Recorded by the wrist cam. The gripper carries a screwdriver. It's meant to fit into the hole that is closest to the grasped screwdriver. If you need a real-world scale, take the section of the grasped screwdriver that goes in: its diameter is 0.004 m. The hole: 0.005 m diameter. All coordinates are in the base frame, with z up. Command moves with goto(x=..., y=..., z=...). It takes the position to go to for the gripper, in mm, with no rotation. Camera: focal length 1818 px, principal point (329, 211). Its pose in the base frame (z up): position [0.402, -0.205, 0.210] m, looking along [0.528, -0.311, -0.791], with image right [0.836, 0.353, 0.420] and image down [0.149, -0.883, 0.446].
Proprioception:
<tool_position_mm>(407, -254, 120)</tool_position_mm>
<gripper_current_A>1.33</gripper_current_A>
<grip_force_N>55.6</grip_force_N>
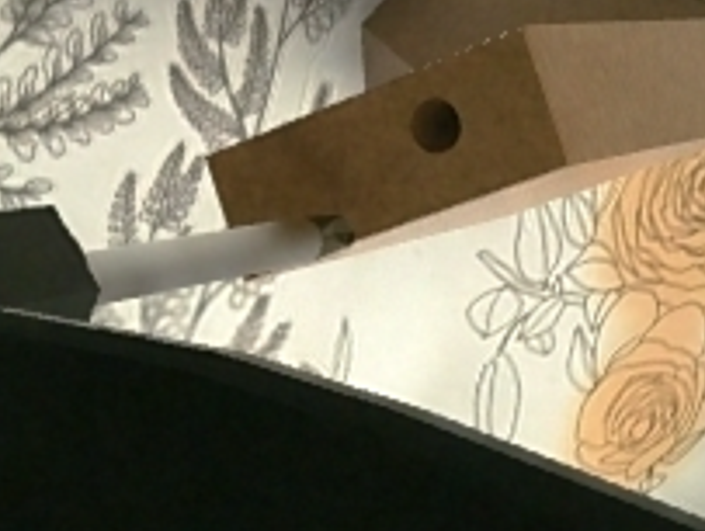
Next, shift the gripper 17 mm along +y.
goto(x=407, y=-237, z=120)
